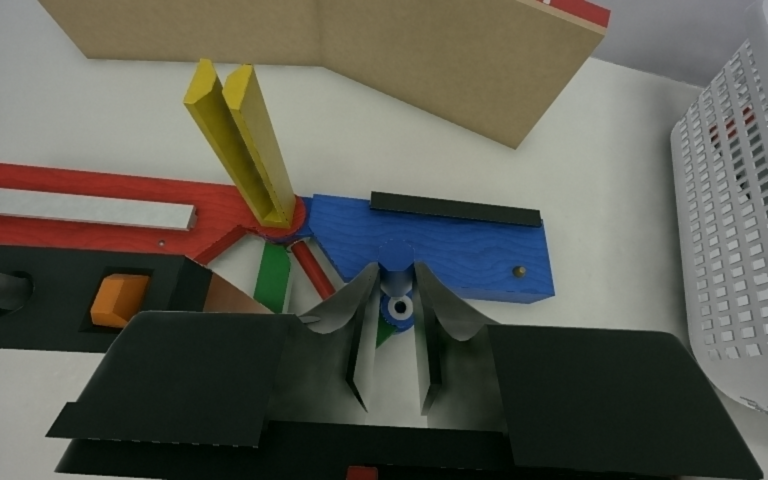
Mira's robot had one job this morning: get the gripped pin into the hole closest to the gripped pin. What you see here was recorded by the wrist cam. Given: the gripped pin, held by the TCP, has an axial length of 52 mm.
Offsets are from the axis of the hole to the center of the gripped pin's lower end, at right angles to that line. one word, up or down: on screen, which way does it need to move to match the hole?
down
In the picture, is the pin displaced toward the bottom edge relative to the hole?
No
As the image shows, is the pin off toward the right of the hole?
No
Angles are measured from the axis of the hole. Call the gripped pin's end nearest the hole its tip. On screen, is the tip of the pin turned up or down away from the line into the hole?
down
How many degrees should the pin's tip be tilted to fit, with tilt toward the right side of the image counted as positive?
-8°
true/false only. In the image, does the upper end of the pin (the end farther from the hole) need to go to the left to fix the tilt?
false
